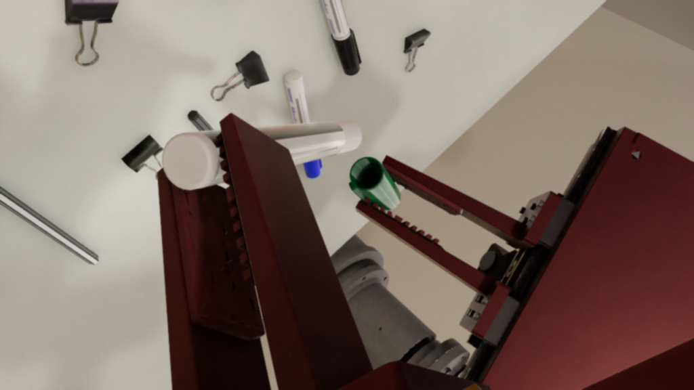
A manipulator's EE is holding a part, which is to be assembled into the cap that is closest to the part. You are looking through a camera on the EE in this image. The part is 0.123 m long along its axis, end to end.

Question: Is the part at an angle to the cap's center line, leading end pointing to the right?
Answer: Yes
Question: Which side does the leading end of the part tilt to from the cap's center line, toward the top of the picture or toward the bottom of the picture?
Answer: Up
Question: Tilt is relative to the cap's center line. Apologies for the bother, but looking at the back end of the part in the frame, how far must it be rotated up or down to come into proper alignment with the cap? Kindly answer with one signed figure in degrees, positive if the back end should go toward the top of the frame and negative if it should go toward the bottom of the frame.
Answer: +23°
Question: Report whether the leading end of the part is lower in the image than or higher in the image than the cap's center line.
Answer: Higher
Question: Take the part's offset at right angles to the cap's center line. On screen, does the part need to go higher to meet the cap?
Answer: No
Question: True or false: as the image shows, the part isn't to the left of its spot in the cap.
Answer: False
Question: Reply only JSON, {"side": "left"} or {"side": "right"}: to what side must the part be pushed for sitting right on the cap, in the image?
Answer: {"side": "right"}
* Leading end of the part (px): (347, 135)
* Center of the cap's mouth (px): (366, 173)
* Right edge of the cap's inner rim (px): (381, 172)
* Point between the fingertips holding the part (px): (225, 163)
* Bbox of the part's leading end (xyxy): [333, 119, 362, 151]
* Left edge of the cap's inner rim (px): (351, 174)
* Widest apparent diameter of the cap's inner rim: 32 px
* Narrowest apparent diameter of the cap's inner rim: 29 px
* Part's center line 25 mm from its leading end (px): (328, 138)
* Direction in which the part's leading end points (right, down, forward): [0.31, -0.15, 0.94]
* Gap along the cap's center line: 19 mm
